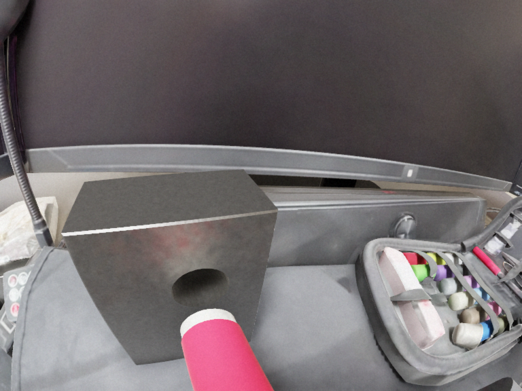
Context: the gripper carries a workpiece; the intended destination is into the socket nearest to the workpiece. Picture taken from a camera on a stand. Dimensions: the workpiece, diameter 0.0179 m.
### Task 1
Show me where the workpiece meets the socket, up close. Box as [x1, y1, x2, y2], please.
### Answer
[90, 191, 290, 391]
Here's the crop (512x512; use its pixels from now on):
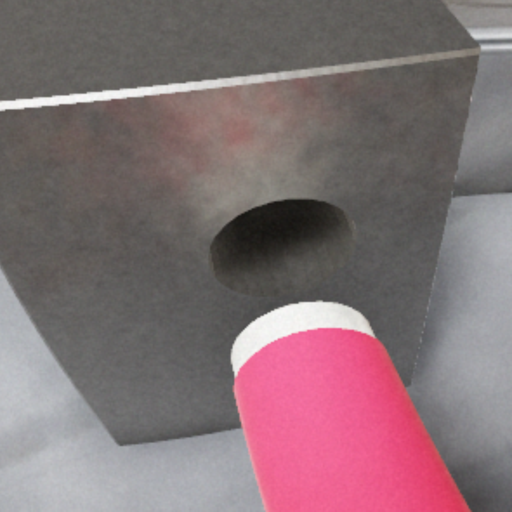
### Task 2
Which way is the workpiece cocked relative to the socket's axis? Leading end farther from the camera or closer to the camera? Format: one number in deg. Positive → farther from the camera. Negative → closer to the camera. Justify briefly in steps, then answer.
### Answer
If it were straight, the workpiece would be seen about 61° from end-on
It's seen about 52° from end-on
Its tail end leans 61 - 52 = 9° closer to the camera, so its leading end points farther from the camera
So: 9
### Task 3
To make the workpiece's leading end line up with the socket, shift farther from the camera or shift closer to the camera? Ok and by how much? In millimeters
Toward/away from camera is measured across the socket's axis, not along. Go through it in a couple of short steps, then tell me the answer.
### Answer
Leading end at [302, 347], socket at [284, 252]
Gap along the axis ≈ 16.0 mm
Pushed straight in, it lands at [270, 247]
Its miss has a component of 7.5 px closer to the camera
Scale that way ≈ 4.55 px/mm
Offset = 7.5 / 4.55 = 1.6 mm
So: 1.6 mm farther
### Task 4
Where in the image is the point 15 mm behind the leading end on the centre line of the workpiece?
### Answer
[340, 451]
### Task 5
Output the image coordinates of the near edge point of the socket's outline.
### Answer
[270, 202]
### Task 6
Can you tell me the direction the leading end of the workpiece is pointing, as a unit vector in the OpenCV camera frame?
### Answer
[-0.40, -0.33, 0.85]
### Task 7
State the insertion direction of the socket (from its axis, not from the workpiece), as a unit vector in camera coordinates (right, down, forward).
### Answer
[-0.40, -0.48, 0.78]
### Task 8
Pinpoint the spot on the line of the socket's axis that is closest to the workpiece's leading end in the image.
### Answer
[317, 350]
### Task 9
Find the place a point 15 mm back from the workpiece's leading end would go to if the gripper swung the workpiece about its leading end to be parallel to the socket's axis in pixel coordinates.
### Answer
[343, 460]
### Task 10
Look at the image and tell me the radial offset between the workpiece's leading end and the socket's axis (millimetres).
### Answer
2.3
